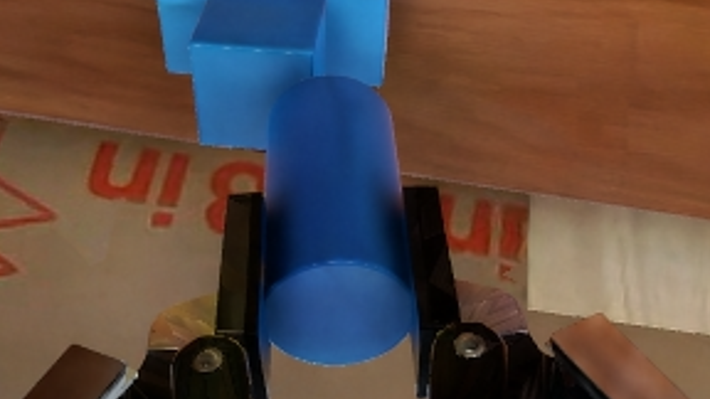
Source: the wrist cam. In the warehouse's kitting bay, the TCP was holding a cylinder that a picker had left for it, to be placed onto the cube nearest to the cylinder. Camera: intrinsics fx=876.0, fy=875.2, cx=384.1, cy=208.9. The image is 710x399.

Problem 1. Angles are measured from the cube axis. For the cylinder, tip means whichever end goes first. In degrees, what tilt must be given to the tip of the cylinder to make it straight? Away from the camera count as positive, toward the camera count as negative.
-3°

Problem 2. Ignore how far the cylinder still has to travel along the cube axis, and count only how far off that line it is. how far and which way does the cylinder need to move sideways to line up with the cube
19.2 mm left

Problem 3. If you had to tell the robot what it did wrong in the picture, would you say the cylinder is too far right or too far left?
I'd say it's too far right.

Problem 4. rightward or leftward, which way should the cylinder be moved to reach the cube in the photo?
leftward

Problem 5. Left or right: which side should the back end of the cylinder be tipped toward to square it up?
Left
